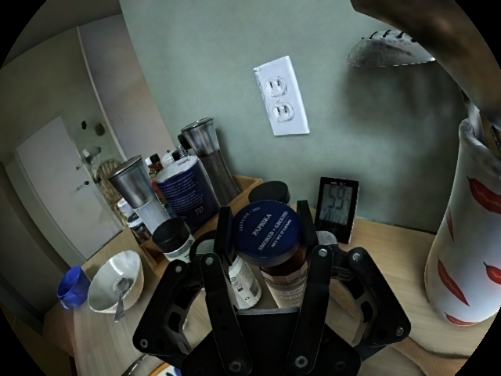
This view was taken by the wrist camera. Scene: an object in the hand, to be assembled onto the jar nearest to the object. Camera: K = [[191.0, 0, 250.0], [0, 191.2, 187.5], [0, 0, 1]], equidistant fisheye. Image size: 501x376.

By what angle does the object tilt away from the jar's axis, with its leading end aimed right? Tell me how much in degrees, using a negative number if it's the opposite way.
-9
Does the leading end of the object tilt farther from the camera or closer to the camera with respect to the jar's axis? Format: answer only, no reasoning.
Farther
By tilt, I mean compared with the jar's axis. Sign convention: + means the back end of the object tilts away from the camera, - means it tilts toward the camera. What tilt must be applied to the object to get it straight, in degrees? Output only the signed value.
+14
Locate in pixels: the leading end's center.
[266, 236]
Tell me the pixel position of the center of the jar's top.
[282, 253]
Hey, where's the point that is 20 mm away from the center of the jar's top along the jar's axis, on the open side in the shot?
[276, 237]
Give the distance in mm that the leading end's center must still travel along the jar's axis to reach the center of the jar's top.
24.3 mm
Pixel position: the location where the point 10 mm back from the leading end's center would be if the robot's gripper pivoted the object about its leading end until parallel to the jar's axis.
[262, 226]
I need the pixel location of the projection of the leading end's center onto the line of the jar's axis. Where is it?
[275, 233]
